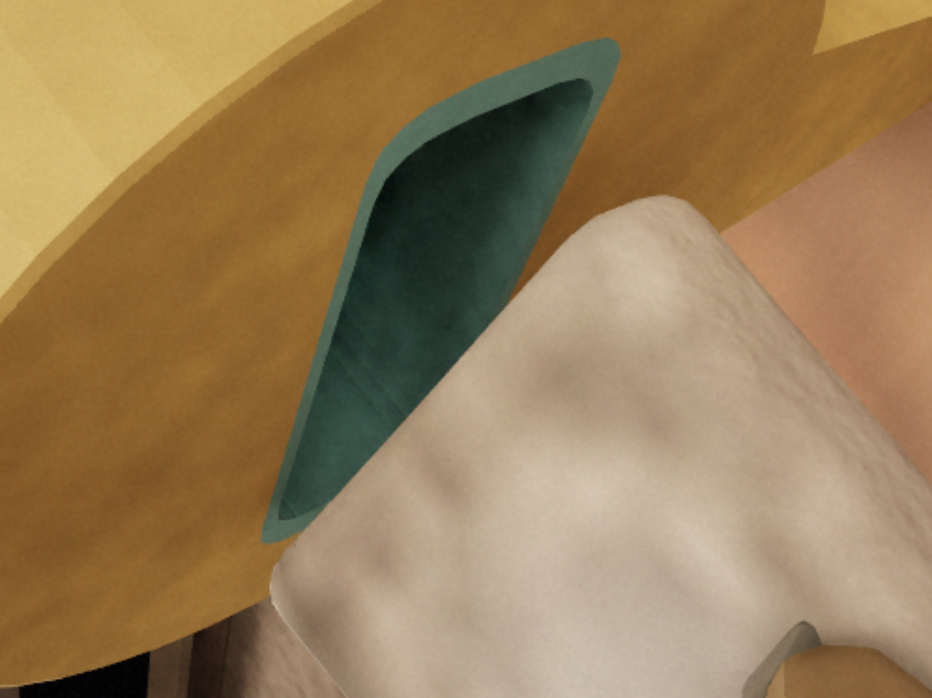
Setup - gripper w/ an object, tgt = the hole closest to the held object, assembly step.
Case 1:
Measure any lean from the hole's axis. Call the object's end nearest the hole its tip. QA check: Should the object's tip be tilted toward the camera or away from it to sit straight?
The tip should be tilted 7° away from the camera.
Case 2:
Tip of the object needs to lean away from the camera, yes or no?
Yes
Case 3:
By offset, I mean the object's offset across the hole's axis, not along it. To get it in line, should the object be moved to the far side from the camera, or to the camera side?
To the far side from the camera, 2.1 mm.
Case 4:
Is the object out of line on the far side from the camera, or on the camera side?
On the camera side, 2.1 mm.
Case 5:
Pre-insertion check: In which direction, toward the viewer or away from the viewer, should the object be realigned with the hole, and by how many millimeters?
Away from the viewer, 2.1 mm
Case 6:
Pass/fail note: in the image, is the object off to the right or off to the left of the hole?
Off to the left
